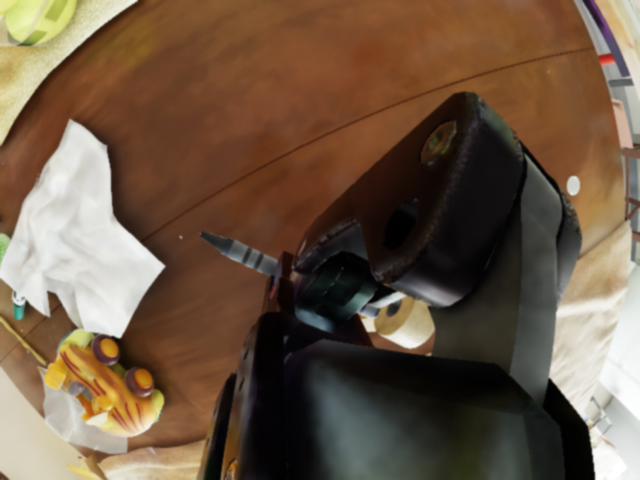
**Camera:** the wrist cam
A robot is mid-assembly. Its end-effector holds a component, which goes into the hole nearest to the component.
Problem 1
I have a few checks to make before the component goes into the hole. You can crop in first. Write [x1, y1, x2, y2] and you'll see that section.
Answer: [330, 260, 430, 360]
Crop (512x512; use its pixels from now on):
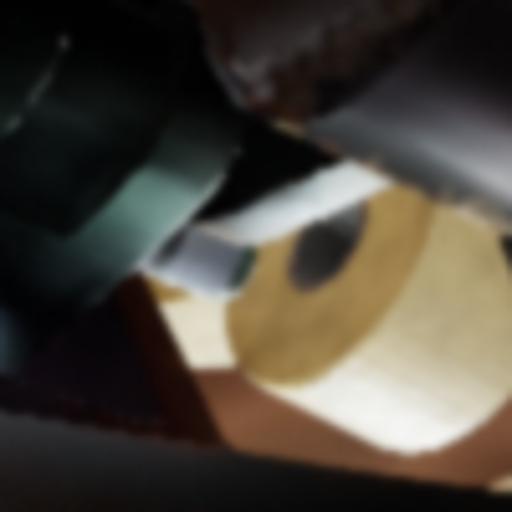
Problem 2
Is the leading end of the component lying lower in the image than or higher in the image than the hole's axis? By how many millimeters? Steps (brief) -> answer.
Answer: Leading end at (237, 267), hole at (326, 240)
Gap along the axis ≈ 10.4 mm
Pushed straight in, it lands at (313, 309)
Its miss has a component of 67.3 px down in the image
Scale that way ≈ 9.76 px/mm
Offset = 67.3 / 9.76 = 6.9 mm
Final answer: 6.9 mm lower
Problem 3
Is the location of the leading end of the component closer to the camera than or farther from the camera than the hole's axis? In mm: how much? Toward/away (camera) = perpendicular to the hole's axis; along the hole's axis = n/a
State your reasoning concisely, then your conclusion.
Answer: Leading end at (237, 267), hole at (326, 240)
Gap along the axis ≈ 10.4 mm
Pushed straight in, it lands at (313, 309)
Its miss has a component of 23.7 px closer to the camera
Scale that way ≈ 5.21 px/mm
Offset = 23.7 / 5.21 = 4.5 mm
Final answer: 4.5 mm closer
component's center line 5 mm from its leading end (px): (196, 250)
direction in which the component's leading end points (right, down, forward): [0.87, 0.43, 0.24]
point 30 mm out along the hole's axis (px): (99, 105)
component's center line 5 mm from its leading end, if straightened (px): (198, 245)
